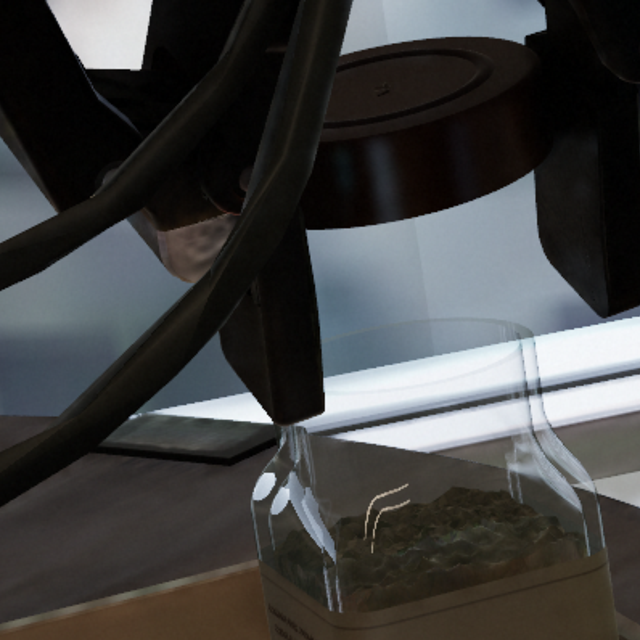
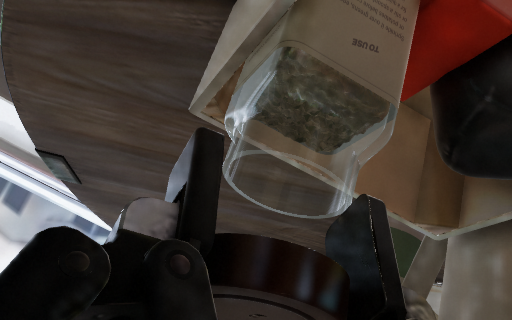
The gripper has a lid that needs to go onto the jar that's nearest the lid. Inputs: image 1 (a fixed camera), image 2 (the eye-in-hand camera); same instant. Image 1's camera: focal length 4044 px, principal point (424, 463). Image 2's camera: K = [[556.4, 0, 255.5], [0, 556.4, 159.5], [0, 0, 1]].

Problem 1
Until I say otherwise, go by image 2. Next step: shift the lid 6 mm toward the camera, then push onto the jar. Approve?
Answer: Not yet. That move goes the wrong way. Swing the lid's back end 6° left, pivoting on its leading end. Shift the lid 6 mm away from the camera. Then guide it straight on.
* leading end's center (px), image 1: (398, 172)
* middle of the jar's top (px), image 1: (399, 355)
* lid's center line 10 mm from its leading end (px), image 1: (383, 104)
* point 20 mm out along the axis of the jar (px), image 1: (379, 218)
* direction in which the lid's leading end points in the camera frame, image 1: [0.20, 0.91, 0.36]
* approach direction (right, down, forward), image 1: [0.14, 0.95, 0.28]
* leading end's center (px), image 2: (263, 269)
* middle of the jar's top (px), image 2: (285, 187)
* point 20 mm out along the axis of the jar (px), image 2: (266, 250)
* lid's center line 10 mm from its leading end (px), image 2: (256, 307)
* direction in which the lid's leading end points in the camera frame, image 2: [0.17, -0.85, 0.50]
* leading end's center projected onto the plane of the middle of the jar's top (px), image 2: (290, 178)
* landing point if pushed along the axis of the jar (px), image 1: (425, 360)
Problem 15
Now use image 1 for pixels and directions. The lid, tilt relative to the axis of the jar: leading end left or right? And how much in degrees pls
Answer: 4° right
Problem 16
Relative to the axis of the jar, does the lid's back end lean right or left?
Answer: left
